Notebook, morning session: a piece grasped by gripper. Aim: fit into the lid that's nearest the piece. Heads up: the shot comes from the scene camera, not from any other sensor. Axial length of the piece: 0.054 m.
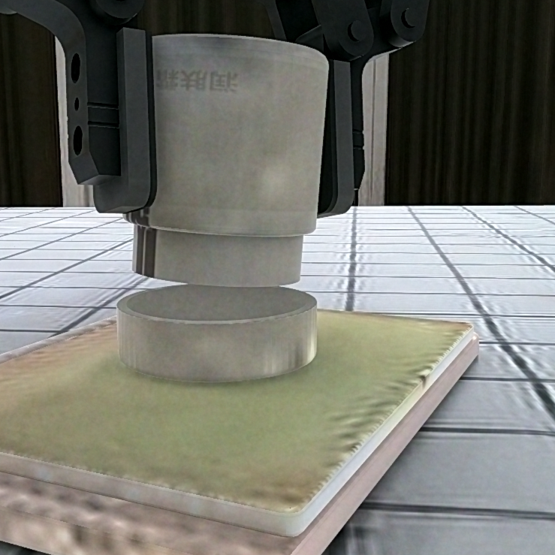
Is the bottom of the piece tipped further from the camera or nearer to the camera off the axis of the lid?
nearer
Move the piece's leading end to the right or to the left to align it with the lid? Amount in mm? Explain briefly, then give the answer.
Bottom at (216, 273), lid at (216, 300)
Gap along the axis ≈ 4.6 mm
Pushed straight in, it lands at (216, 291)
Its miss has a component of 0.2 px to the left
Scale that way ≈ 4.13 px/mm
Offset = 0.2 / 4.13 = 0.0 mm
So: 0.0 mm
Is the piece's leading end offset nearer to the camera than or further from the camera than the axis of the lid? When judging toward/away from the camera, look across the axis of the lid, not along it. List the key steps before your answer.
Bottom at (216, 273), lid at (216, 300)
Gap along the axis ≈ 4.6 mm
Pushed straight in, it lands at (216, 291)
Its miss has a component of 9.3 px further from the camera
Scale that way ≈ 0.81 px/mm
Offset = 9.3 / 0.81 = 11.5 mm
So: further
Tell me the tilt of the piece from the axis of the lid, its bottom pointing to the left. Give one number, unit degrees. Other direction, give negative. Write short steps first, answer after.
Bottom at (216, 273)
50 mm back along its center line: (229, 66)
If it were straight, that would be at (212, 65)
The difference has a component of 16.3 px to the right
At about 4.19 px/mm, that's 16.3 / 4.19 = 3.9 mm
Its tail end leans asin(3.9 / 50) = 4° that way, so its bottom points to the left
So: 4
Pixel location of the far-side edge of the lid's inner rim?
(216, 284)
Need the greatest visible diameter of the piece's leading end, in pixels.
168
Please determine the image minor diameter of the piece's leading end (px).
23
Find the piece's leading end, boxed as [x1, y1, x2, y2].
[131, 261, 300, 287]
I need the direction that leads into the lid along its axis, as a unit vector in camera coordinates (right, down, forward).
[0.01, 0.99, 0.17]
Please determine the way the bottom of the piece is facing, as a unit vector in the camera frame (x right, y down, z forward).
[-0.06, 0.99, 0.14]
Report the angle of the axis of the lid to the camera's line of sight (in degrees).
78
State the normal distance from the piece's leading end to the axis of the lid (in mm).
11.5
